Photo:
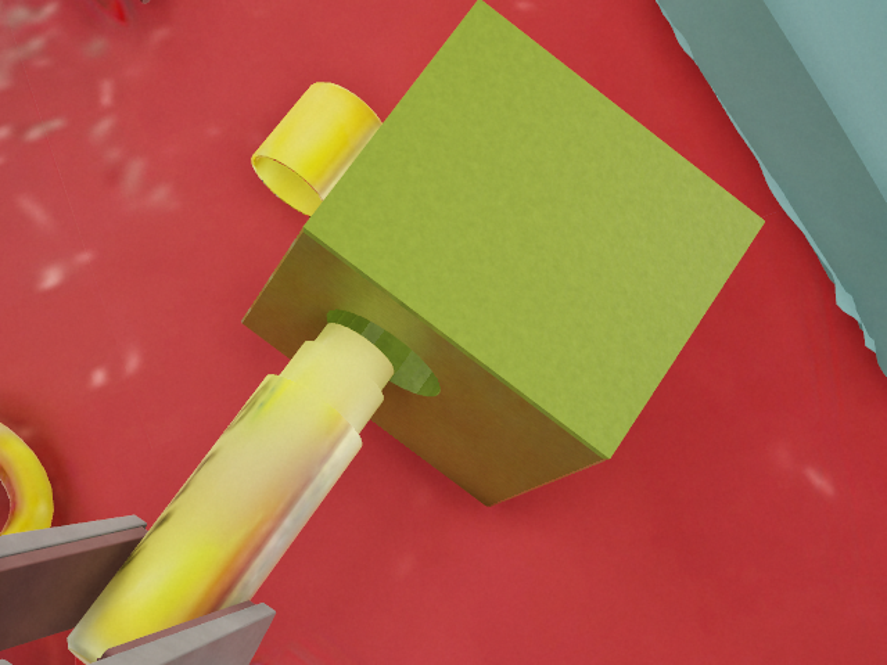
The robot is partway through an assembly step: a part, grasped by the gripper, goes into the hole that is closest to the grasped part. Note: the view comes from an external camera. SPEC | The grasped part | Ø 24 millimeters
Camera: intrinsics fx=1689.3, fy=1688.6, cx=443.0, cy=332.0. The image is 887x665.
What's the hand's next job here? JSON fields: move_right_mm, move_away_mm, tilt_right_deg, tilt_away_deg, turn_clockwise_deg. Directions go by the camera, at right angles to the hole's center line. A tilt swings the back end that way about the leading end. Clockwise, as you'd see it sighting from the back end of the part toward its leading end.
{"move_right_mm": 4.3, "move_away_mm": -5.9, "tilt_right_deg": 0, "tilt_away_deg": 0, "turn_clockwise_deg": 0}
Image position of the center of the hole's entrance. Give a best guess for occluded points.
(383, 353)
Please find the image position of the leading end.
(359, 349)
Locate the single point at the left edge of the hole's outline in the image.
(327, 312)
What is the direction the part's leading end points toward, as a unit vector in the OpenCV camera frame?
[0.56, -0.77, 0.33]
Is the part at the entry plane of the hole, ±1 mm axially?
Yes
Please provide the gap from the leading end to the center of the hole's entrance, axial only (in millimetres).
0.4 mm
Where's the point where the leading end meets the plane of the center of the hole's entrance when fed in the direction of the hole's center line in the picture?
(361, 348)
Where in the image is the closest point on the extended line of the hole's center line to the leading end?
(381, 355)
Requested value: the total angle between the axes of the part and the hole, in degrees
0.5°
